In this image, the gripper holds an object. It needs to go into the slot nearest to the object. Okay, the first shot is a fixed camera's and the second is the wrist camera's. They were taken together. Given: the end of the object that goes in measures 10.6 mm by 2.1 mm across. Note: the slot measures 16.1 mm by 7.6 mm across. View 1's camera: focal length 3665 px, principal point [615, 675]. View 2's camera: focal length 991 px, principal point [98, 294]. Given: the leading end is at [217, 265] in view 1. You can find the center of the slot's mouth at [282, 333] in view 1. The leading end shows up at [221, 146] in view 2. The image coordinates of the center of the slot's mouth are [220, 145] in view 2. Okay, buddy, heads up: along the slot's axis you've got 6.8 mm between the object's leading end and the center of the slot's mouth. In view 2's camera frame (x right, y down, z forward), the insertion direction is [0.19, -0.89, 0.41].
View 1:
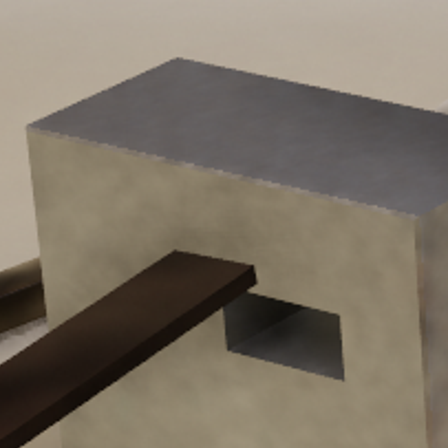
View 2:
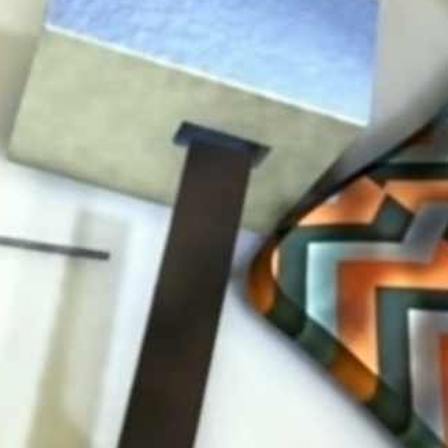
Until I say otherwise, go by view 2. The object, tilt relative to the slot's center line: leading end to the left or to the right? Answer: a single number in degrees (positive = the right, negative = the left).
2

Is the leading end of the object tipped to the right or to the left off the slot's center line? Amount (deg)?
right, 2°

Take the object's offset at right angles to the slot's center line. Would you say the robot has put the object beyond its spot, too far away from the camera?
No

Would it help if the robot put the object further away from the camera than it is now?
Yes

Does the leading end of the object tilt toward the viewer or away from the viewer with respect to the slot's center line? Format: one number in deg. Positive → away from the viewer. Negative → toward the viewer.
-6

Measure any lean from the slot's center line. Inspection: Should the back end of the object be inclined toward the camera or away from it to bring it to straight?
The back end should be inclined 6° toward the camera.

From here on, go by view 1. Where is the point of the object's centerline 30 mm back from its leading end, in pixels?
[24, 397]

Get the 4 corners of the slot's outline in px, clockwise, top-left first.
[220, 285], [340, 314], [344, 381], [226, 350]

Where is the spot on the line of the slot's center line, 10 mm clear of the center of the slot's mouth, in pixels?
[222, 366]

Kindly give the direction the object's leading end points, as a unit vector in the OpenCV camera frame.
[0.56, -0.51, 0.65]

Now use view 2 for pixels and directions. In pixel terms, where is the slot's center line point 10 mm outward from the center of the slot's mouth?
[212, 195]

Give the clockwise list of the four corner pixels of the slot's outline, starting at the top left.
[183, 120], [273, 147], [256, 169], [170, 143]

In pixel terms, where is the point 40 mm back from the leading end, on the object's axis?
[171, 385]

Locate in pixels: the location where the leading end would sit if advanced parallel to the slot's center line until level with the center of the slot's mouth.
[227, 111]

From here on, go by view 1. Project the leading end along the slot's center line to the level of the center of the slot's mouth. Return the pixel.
[258, 243]

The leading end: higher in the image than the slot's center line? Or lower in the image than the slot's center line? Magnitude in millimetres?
higher, 9.4 mm

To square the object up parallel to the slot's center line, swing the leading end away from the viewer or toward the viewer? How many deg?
away, 4°

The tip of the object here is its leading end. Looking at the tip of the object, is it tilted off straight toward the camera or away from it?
Toward
